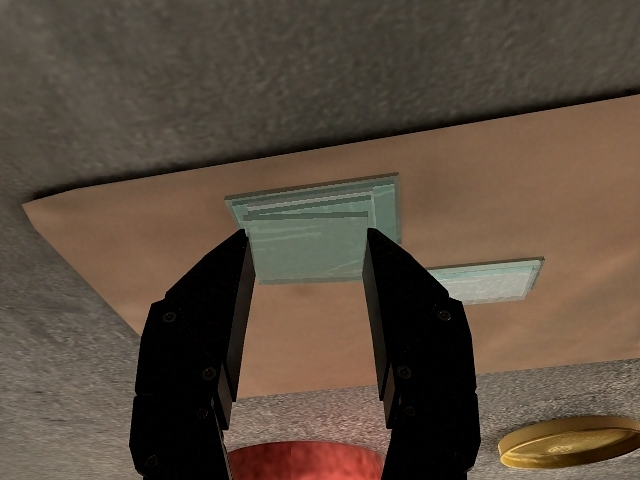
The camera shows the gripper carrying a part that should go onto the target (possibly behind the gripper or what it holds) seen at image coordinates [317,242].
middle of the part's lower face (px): (308, 248)
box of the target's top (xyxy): [246, 199, 378, 276]
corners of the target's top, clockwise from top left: (246, 215), (372, 199), (378, 264), (272, 276)
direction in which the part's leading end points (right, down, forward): [-0.01, -0.75, 0.66]
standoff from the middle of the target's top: 8.2 mm
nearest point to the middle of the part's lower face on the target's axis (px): (317, 255)
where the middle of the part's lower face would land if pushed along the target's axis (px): (308, 234)

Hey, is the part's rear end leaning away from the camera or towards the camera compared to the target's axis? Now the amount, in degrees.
0.4 degrees away

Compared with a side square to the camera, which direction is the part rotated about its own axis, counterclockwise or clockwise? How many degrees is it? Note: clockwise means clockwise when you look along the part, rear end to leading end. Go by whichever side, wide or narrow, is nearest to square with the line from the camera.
3.3 degrees counterclockwise

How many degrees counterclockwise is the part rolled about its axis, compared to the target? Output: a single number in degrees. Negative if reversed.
-7.4

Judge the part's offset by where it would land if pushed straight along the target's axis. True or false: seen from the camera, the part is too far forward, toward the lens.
True

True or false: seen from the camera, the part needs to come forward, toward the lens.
False

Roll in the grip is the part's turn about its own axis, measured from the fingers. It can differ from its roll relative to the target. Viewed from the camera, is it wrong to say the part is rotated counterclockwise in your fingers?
No

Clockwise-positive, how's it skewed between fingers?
-2.3°
